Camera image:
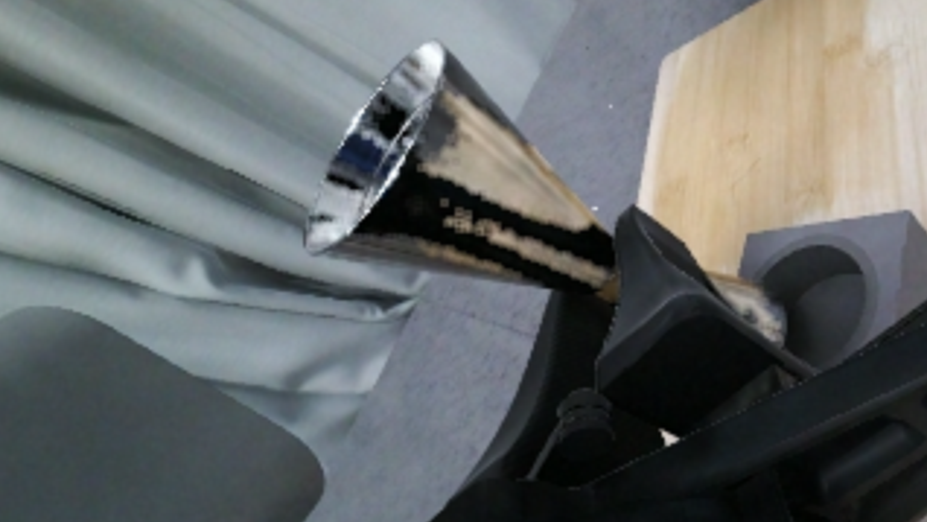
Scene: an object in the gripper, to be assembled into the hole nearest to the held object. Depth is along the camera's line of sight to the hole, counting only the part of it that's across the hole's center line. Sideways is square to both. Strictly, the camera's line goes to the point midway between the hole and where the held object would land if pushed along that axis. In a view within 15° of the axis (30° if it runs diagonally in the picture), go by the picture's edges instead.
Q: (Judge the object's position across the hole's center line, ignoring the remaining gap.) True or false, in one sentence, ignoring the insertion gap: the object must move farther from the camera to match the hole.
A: False, it must not move farther from the camera.
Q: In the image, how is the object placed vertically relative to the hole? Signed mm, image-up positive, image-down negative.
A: -21 mm
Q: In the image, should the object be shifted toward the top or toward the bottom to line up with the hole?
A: Toward the top
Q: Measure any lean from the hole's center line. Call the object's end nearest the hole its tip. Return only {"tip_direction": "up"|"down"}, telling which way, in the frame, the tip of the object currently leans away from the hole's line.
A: {"tip_direction": "up"}
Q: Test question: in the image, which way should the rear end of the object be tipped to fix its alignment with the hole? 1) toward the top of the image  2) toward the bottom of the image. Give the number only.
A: 1
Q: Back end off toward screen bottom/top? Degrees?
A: Toward screen bottom, 2°
